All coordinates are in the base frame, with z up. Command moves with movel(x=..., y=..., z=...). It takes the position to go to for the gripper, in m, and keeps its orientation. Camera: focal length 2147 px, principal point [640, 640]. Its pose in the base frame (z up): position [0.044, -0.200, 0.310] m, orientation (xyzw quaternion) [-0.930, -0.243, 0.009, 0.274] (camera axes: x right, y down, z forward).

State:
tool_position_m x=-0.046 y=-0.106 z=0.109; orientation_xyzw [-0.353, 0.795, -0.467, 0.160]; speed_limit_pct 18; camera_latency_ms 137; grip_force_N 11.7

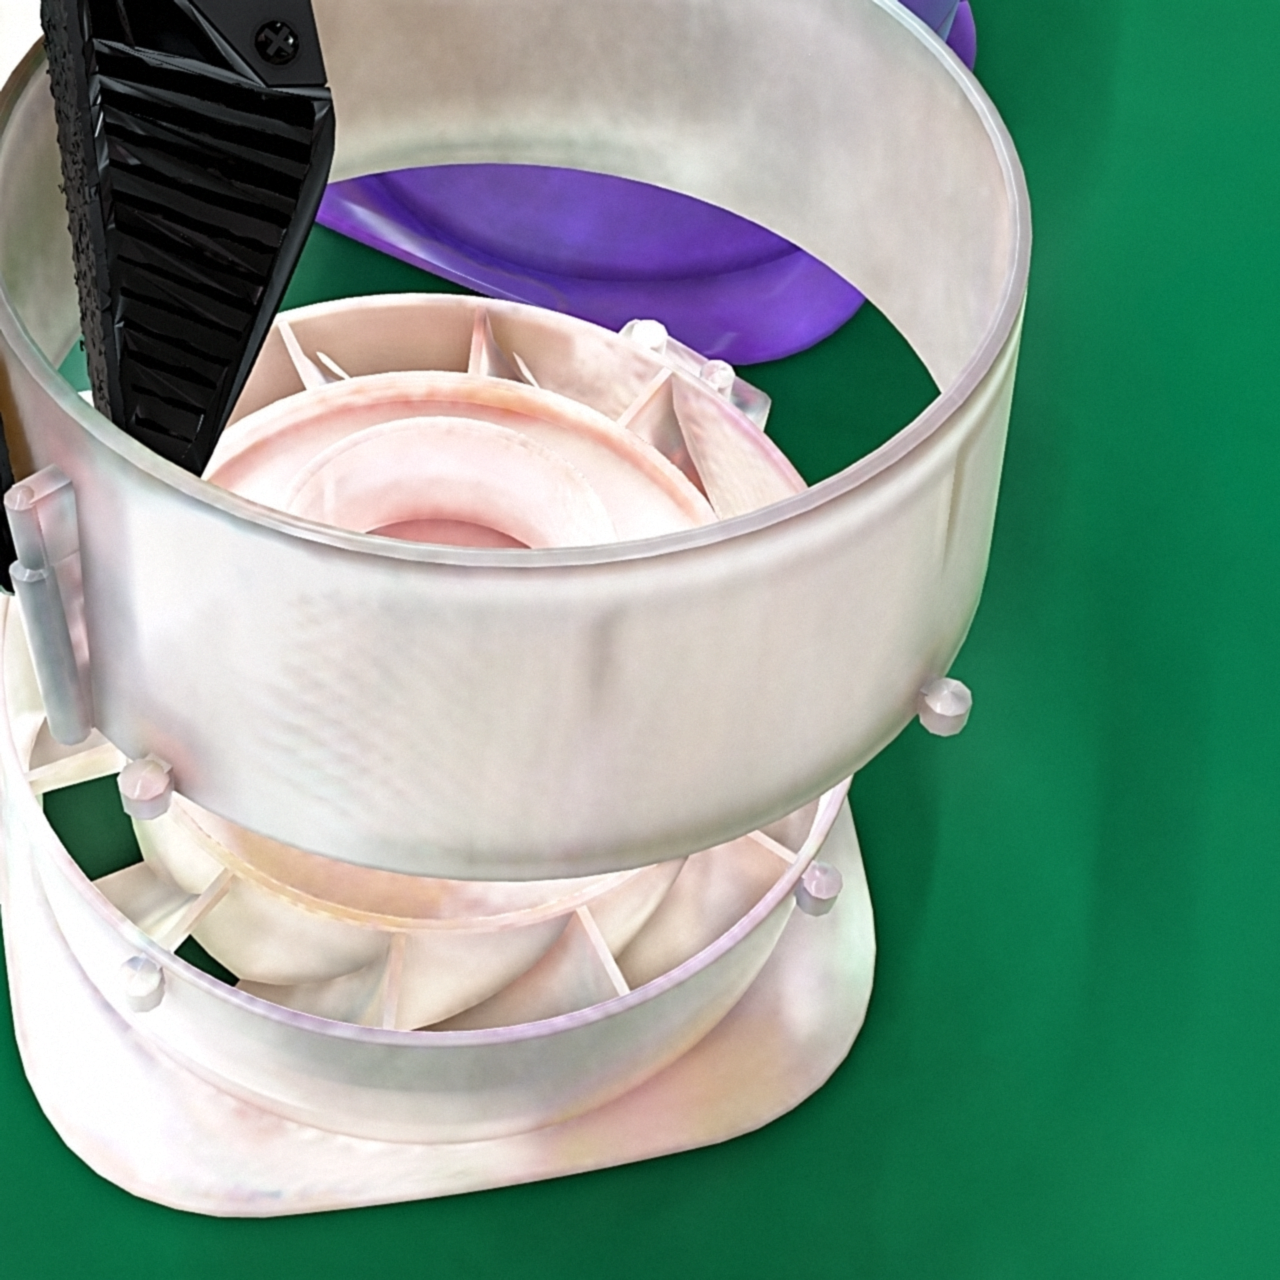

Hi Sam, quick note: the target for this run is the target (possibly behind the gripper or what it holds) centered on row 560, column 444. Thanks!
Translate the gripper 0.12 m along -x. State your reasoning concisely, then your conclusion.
Now at x=-0.046 y=-0.106 z=0.109
Move by x=-0.120 y=0.000 z=0.000
x: -0.046 - 0.120 = -0.166
y: -0.106 + 0.000 = -0.106
z: 0.109 + 0.000 = 0.109
Final answer: movel(x=-0.166, y=-0.106, z=0.109)
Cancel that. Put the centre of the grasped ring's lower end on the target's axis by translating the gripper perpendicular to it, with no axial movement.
movel(x=-0.052, y=-0.110, z=0.109)
